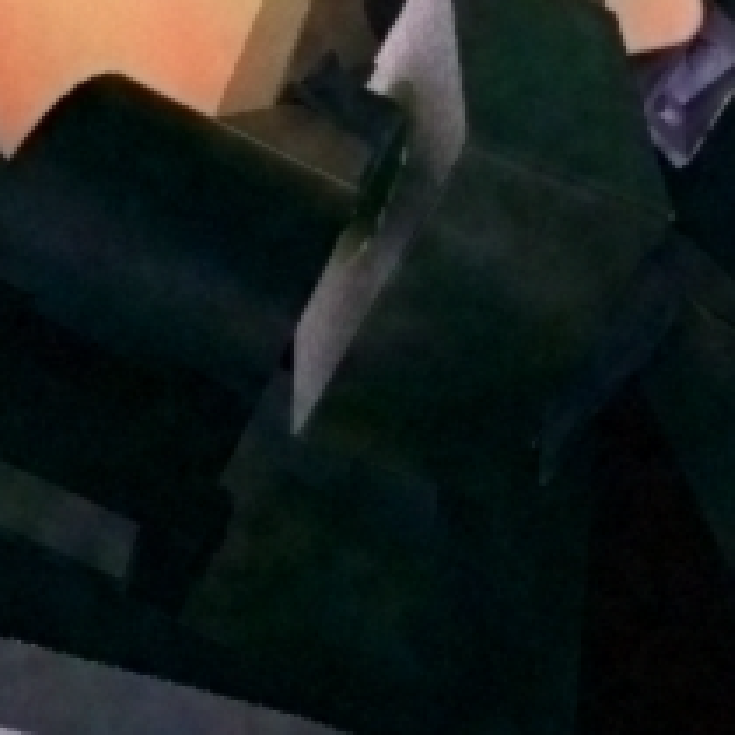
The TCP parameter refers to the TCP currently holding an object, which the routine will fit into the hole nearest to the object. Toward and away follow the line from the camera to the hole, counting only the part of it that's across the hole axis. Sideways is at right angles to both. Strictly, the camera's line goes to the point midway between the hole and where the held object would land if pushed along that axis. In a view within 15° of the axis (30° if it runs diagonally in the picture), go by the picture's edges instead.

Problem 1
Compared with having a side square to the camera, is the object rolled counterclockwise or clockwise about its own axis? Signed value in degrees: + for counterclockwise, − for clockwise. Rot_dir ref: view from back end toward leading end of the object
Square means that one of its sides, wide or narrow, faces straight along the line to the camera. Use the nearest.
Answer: 22

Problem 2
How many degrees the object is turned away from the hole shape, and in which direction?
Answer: 9° counterclockwise

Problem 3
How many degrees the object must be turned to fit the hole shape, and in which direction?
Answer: 9° clockwise

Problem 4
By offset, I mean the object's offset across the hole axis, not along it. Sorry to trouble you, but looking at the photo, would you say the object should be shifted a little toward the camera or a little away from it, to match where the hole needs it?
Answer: away

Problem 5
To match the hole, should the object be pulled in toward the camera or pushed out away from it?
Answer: Pushed out

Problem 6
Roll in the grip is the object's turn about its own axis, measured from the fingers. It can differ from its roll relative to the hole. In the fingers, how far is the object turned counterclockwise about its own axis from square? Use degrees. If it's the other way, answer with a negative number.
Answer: 10

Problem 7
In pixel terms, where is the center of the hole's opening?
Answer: [360, 360]

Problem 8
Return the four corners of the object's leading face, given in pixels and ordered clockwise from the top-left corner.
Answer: [299, 196], [464, 257], [491, 513], [291, 446]

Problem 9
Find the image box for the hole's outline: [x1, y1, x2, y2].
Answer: [230, 194, 465, 560]

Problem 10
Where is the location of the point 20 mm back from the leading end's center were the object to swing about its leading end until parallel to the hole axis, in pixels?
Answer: [496, 214]

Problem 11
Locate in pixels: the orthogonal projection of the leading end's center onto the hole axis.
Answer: [389, 327]

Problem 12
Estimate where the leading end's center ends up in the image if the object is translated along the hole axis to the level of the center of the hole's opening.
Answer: [358, 374]

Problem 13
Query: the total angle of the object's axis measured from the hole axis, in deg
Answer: 9
